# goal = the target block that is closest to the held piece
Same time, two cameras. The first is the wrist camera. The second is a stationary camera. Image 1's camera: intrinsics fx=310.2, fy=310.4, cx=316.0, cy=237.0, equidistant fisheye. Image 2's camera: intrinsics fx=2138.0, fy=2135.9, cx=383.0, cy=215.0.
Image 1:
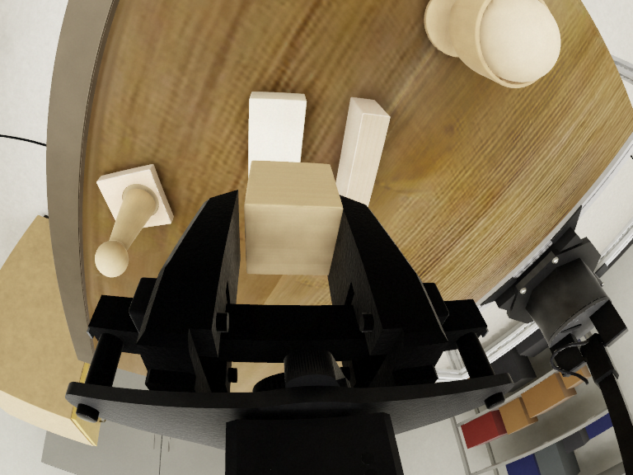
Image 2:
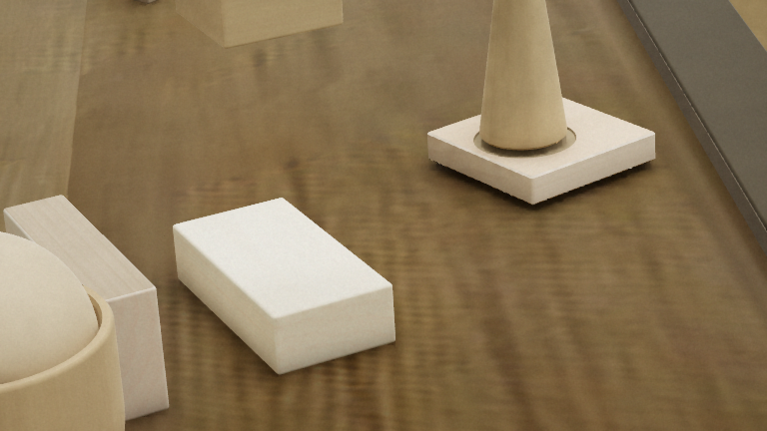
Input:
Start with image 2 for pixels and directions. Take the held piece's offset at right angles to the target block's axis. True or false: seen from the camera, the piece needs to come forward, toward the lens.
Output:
False
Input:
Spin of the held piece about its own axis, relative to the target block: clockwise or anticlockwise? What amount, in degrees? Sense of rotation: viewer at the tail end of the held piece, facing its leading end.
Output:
0°
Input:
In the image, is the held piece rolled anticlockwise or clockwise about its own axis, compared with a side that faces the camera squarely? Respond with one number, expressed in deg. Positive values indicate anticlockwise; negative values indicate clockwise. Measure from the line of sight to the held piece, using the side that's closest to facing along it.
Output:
22
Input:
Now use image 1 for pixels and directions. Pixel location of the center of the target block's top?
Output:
(274, 150)
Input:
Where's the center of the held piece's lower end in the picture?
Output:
(288, 194)
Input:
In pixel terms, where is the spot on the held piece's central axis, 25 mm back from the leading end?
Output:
(290, 238)
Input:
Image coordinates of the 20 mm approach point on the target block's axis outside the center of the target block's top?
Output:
(274, 167)
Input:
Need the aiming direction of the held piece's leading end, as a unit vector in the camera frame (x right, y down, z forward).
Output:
[-0.10, -0.65, 0.75]
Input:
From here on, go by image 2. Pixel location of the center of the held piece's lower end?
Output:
(258, 19)
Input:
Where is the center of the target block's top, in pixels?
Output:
(278, 252)
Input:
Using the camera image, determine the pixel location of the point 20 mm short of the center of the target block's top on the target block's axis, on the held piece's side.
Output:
(271, 174)
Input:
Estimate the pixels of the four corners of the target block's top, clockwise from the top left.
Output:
(170, 224), (282, 195), (394, 283), (272, 317)
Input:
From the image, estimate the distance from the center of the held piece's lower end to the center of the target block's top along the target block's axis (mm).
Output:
62.2 mm
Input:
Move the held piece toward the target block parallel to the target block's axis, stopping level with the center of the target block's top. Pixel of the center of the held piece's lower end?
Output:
(280, 275)
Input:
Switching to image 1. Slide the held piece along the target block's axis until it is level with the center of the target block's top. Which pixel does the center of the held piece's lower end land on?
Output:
(285, 131)
